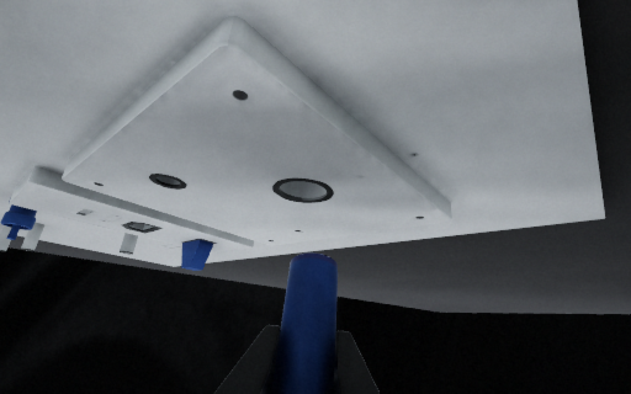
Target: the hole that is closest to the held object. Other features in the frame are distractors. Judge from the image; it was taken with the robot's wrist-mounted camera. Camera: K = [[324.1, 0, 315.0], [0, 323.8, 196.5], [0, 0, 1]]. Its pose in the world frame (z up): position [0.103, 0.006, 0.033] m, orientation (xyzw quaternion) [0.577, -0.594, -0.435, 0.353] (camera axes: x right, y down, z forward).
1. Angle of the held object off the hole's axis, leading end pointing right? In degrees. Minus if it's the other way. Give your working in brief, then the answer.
Leading end at [314, 264]
30 mm back along its center line: [305, 361]
If it were straight, that would be at [305, 363]
The difference has a component of 1.4 px left
At about 3.46 px/mm, that's 1.4 / 3.46 = 0.4 mm
Its back end leans asin(0.4 / 30) = 1° that way, so its leading end points right
=> 1
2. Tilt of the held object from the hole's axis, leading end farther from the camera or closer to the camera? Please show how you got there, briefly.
If it were straight, the held object would be seen about 80° from end-on
It's seen about 61° from end-on
Its back end leans 80 - 61 = 19° closer to the camera, so its leading end points farther from the camera
=> Farther
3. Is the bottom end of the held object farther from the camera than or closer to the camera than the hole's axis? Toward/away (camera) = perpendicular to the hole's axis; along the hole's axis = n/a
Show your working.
Leading end at [314, 264], hole at [303, 191]
Gap along the axis ≈ 25.1 mm
Pushed straight in, it lands at [319, 195]
Its miss has a component of 2.9 px farther from the camera
Scale that way ≈ 1.05 px/mm
Offset = 2.9 / 1.05 = 2.8 mm
=> Farther
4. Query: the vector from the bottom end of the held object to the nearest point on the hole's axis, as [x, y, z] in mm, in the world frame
[3.6, 5.8, 0.0]
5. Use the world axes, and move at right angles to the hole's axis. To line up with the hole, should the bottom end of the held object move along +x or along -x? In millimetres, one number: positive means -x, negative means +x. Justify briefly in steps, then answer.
Move right ≈ -6.2 mm, along [-0.13, -0.99, 0.00]
Move farther from the camera ≈ -2.8 mm, along [-0.99, 0.13, 0.00]
x: -6.2 × -0.13 + -2.8 × -0.99 = 3.6 mm
=> -3.6
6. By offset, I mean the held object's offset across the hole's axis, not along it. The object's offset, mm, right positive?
6.2 mm
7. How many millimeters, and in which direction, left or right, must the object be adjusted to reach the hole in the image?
6.2 mm, left
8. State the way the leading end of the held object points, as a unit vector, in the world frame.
[-0.33, 0.03, -0.95]
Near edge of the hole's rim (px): [303, 181]
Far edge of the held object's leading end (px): [312, 275]
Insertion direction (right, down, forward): [0.08, -0.92, 0.37]
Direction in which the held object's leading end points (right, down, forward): [0.08, -0.75, 0.66]
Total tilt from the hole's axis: 19°
